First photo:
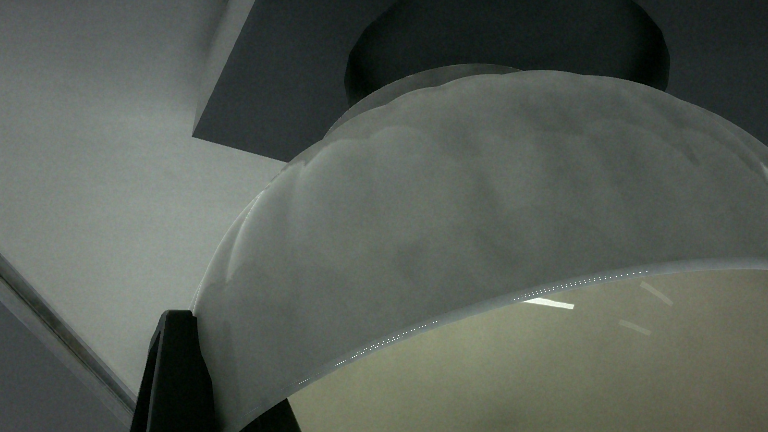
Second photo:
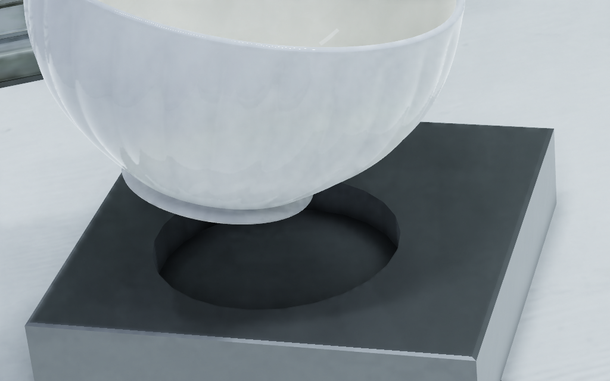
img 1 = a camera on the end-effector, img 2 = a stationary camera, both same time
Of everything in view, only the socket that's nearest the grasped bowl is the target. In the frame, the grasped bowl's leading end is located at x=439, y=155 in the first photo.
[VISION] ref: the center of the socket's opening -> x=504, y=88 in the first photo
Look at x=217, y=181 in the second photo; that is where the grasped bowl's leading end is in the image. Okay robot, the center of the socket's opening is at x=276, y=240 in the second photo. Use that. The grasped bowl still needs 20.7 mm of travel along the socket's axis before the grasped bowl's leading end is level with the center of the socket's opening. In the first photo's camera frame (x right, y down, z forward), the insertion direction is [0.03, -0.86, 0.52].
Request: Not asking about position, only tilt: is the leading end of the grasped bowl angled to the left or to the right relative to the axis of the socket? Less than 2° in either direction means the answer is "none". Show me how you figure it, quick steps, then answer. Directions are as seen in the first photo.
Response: Leading end at x=439, y=155
50 mm back along its center line: x=507, y=371
If it were straight, that would be at x=440, y=382
The difference has a component of 68.0 px to the right
At about 5.58 px/mm, that's 68.0 / 5.58 = 12.2 mm
Its back end leans asin(12.2 / 50) = 14° that way, so its leading end points to the left
Answer: left

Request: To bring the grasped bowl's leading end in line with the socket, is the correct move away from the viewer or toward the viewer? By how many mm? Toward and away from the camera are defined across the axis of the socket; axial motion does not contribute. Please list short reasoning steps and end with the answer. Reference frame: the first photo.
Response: The first photo: leading end at x=439, y=155, socket at x=504, y=88
The second photo: leading end at x=217, y=181, socket at x=276, y=240
Let g be the gap along the axis, d the offset away from the first photo's camera, and s the offset to the right in the first photo
s ≈ -14.1 mm
In the first photo it looks 13.0 mm out along the axis: 0.78 g + 0.63 d + 0.03 s = 13.0
In the second photo it looks 18.4 mm out along the axis: 0.85 g - 0.51 d + 0.1 s = 18.4
Solving: g = 20.7 mm, d = -4.3 mm
Answer: 4.3 mm away

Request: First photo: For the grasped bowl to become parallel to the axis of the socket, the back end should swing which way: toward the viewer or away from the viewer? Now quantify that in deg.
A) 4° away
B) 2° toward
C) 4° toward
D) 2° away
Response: D

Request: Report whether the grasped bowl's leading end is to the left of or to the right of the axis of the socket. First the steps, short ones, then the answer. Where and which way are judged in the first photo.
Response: Leading end at x=439, y=155, socket at x=504, y=88
Gap along the axis ≈ 20.7 mm
Pushed straight in, it lands at x=439, y=78
Its miss has a component of 64.0 px to the left
Scale that way ≈ 4.53 px/mm
Offset = 64.0 / 4.53 = 14.1 mm
Answer: left
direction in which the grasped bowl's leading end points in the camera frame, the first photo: [-0.21, -0.81, 0.55]
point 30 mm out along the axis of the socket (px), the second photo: x=266, y=150
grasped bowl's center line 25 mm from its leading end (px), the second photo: x=228, y=101
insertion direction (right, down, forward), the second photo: [0.08, 0.86, 0.51]
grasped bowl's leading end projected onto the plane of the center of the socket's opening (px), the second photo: x=224, y=243

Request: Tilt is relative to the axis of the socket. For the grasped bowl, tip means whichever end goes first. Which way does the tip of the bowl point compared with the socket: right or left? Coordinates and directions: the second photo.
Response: Left

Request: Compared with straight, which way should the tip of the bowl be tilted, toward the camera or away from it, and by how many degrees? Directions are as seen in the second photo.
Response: Away from the camera, 5°

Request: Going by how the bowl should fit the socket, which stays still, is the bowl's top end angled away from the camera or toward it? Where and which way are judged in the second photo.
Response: The top end is angled 5 degrees away from the camera.
